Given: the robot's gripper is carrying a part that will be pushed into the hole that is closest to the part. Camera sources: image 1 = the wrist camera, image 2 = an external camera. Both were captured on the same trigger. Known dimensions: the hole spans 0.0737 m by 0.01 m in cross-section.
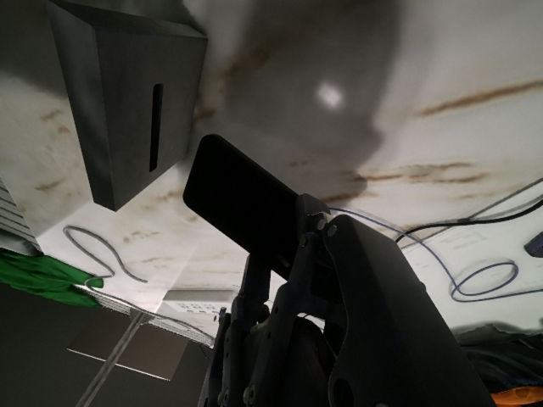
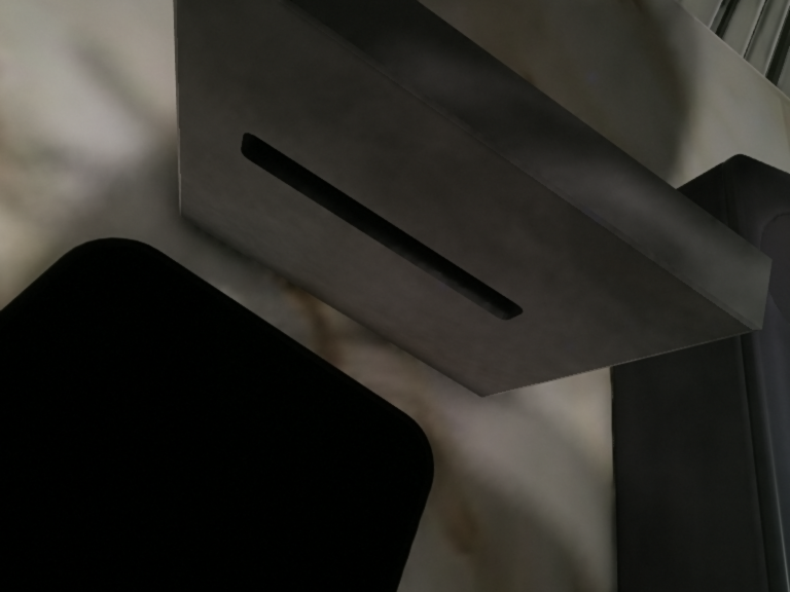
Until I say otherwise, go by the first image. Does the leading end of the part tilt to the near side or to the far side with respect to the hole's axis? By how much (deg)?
9° to the far side
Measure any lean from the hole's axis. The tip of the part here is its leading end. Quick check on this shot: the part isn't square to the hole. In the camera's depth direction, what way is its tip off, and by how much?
Away from the camera, 9°
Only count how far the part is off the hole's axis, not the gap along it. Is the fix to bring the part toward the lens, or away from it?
Away from the lens, 1.1 mm.
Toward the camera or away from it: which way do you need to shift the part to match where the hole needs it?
Away
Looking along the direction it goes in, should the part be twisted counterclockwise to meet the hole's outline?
Yes.
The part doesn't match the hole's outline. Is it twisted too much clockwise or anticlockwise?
clockwise
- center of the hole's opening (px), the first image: (155, 134)
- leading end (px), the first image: (193, 169)
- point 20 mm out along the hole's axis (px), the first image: (180, 147)
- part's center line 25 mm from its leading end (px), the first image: (219, 188)
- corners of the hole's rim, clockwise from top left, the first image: (153, 84), (163, 82), (156, 167), (149, 173)
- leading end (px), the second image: (284, 342)
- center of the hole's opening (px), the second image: (385, 233)
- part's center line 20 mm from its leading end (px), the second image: (224, 436)
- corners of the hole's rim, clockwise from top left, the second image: (244, 128), (527, 311), (504, 321), (240, 154)
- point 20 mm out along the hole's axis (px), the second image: (345, 304)
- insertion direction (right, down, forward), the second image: [0.42, -0.80, 0.43]
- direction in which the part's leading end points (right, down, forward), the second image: [0.35, -0.70, 0.62]
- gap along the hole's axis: 35.7 mm
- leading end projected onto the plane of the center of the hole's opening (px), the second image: (368, 202)
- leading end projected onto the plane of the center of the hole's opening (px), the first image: (148, 145)
